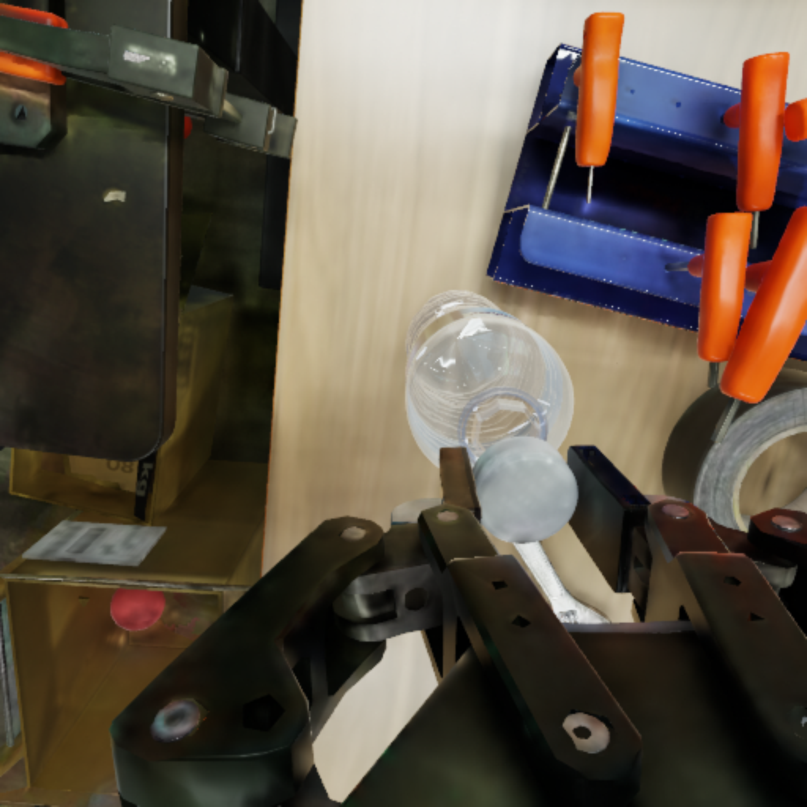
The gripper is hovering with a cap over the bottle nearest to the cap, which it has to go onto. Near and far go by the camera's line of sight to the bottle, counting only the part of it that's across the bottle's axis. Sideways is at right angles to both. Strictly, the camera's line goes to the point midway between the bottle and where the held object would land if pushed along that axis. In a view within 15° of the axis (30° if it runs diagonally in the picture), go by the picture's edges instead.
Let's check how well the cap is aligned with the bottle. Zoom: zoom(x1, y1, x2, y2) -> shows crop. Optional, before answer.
zoom(430, 340, 630, 540)
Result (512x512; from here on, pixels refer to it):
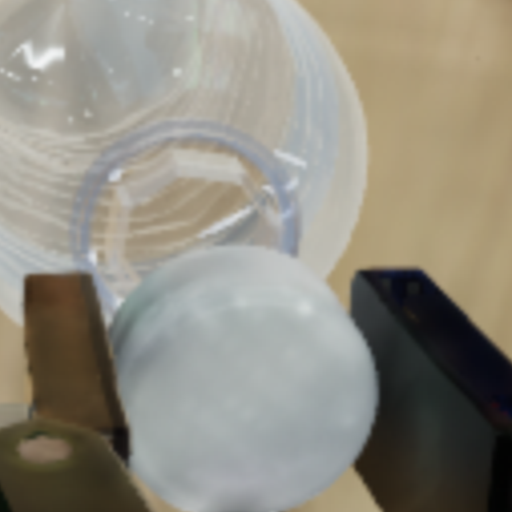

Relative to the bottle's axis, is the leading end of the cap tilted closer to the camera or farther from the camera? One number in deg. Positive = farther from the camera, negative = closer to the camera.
-8

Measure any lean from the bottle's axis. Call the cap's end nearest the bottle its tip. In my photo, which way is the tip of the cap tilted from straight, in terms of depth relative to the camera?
Toward the camera

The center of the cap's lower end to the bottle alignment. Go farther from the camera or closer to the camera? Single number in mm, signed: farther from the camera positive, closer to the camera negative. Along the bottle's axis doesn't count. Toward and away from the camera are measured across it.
-2

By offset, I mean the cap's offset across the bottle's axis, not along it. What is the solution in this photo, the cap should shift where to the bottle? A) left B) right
B

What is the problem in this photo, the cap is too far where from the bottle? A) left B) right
A

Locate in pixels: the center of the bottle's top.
x=196, y=249

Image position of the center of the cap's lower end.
x=224, y=359

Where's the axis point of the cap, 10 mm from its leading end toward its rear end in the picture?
x=245, y=411

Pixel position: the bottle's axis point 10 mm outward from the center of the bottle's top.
x=209, y=277

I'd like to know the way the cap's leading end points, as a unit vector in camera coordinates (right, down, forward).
[-0.03, -0.40, 0.92]

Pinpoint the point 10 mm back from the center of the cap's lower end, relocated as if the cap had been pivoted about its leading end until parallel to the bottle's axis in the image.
x=241, y=399

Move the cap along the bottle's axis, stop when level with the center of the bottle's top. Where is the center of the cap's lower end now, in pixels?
x=186, y=267

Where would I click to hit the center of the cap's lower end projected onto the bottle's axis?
x=236, y=338
